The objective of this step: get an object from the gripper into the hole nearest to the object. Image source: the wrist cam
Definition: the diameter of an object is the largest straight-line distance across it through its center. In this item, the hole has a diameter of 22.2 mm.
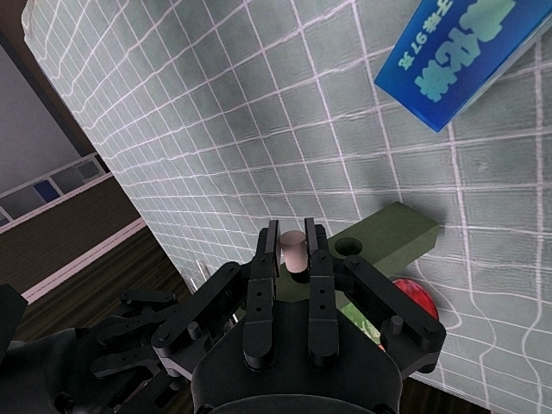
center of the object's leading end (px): (297, 266)
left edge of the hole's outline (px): (289, 273)
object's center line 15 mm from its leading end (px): (294, 250)
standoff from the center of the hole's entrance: 4.1 mm
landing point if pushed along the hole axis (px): (297, 269)
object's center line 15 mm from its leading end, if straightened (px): (294, 252)

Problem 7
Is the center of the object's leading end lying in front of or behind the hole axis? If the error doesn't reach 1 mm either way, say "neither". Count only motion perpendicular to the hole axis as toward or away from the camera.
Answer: behind

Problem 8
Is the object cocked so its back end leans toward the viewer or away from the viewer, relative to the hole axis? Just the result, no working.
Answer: away

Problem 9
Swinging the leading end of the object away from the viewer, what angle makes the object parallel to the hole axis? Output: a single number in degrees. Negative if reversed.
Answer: 9.8
